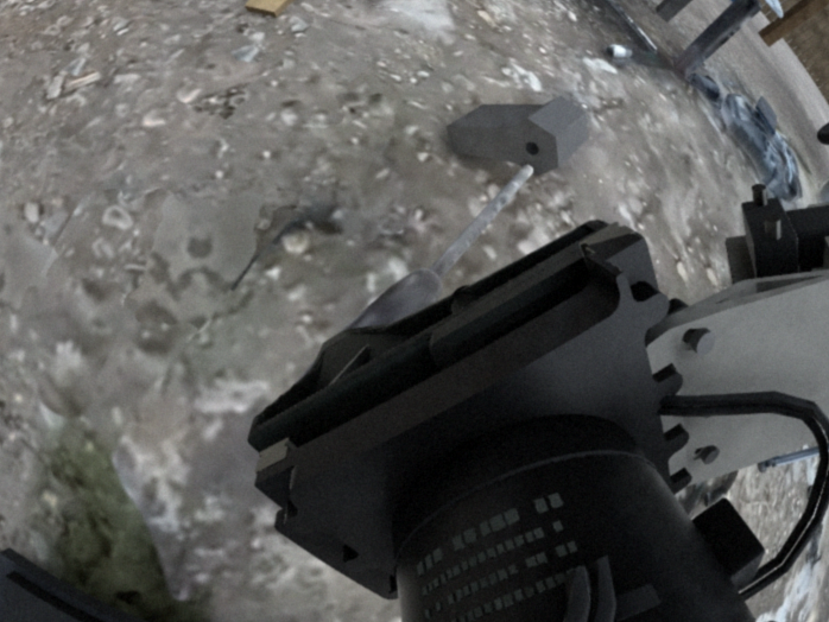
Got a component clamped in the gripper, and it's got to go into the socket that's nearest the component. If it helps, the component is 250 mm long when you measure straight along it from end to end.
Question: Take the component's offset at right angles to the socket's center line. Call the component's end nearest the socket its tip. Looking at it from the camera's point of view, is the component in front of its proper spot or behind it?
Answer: behind

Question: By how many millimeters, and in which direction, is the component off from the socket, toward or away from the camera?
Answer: 9 mm away from the camera

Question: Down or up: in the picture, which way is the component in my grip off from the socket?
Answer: down

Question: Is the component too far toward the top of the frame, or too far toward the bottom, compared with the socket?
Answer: Too far toward the bottom

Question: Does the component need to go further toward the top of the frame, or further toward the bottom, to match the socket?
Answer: Further toward the top

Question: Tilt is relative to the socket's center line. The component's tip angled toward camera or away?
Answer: away
